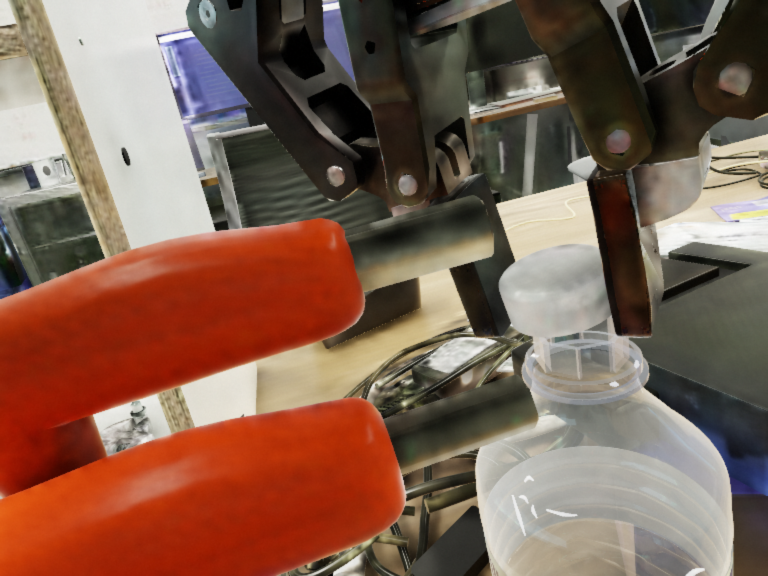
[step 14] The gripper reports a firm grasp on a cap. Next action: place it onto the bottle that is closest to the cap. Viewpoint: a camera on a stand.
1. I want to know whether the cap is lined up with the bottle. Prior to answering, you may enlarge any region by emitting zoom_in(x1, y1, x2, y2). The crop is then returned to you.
zoom_in(500, 210, 720, 430)
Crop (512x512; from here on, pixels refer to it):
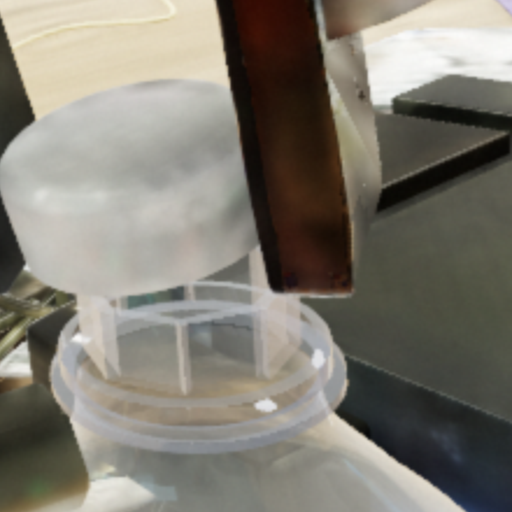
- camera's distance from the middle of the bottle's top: 14.4 cm
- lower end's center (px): (148, 225)
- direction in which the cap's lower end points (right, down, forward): [0.35, 0.87, 0.36]

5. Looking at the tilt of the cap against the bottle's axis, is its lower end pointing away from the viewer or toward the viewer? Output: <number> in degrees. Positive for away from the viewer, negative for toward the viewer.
+5

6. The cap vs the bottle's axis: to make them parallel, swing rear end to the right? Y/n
yes

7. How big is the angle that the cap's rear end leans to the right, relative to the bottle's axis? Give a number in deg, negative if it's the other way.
-9
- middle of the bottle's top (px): (183, 275)
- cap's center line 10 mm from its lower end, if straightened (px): (140, 136)
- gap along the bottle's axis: 5 mm

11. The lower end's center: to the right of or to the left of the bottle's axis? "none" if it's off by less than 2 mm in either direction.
left

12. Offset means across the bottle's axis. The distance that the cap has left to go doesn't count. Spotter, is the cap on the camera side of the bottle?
No

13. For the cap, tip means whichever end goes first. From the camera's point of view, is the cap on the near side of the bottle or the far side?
The far side.
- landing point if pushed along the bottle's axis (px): (152, 266)
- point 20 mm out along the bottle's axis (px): (168, 93)
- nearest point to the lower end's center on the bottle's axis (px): (180, 234)
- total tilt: 10°
